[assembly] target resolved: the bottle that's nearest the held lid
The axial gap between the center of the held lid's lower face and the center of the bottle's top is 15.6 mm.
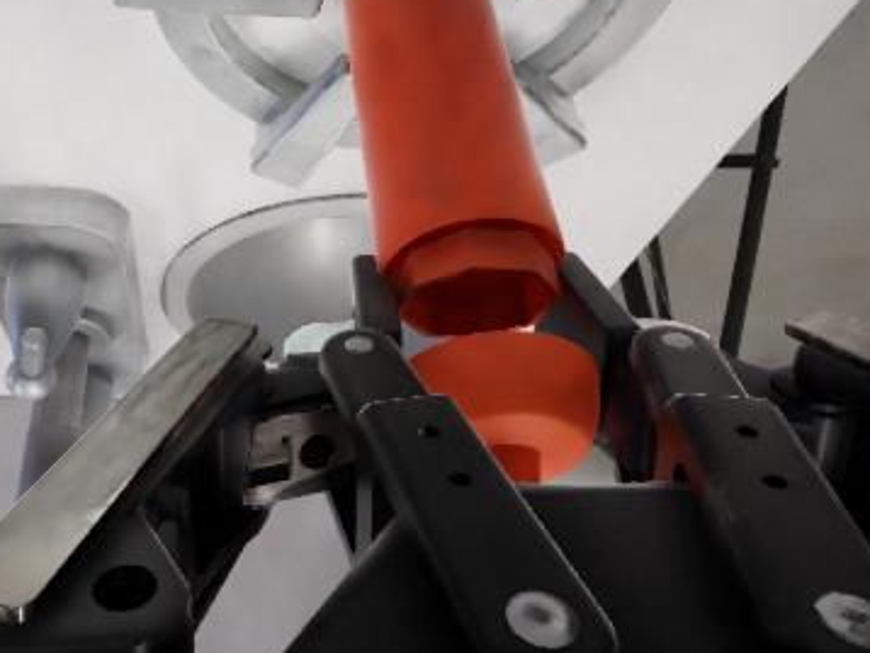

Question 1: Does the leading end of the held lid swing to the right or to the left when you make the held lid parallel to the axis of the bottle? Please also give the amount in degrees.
1° right
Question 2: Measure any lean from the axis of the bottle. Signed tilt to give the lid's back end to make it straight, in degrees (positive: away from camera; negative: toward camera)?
+7°
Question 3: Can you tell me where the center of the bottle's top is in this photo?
(477, 306)
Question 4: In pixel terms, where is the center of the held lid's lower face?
(489, 386)
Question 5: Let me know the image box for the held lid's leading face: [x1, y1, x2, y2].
[386, 329, 597, 433]
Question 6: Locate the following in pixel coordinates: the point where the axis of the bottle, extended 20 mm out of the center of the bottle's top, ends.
(493, 411)
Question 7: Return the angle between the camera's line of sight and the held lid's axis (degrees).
61
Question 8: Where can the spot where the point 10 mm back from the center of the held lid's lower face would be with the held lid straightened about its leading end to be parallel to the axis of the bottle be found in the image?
(498, 443)
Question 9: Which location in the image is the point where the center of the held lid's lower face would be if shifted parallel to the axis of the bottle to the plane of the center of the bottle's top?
(477, 305)
